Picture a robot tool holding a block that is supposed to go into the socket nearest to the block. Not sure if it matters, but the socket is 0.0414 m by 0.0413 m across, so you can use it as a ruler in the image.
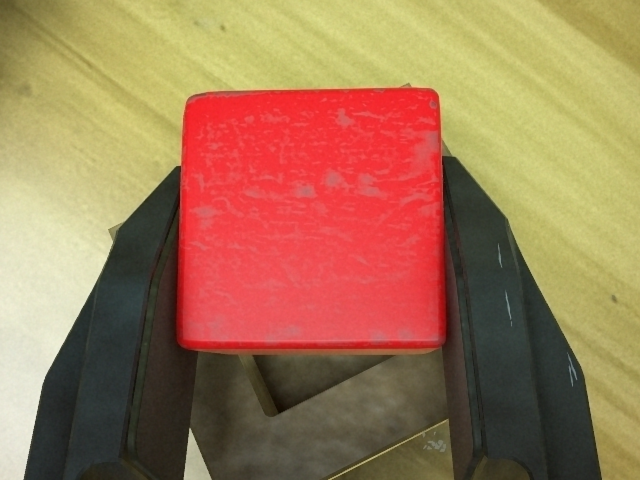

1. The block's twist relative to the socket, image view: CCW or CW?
CW
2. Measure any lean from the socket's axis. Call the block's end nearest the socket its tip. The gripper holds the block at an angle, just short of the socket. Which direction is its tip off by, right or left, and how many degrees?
Left, 2 degrees
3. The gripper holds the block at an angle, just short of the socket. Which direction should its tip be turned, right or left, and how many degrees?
Right, 2 degrees
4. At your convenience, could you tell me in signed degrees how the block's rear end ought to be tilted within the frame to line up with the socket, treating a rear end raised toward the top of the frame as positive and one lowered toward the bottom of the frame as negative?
+6°
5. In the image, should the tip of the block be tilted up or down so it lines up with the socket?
down
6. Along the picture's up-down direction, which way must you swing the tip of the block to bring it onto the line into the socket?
Downward
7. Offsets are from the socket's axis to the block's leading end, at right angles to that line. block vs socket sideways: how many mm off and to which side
2.7 mm, right
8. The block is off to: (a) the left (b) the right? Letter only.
b
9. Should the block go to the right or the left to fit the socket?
It should go to the left.
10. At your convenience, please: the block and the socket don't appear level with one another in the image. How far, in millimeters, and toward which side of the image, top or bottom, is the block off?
Toward the top, 4.7 mm
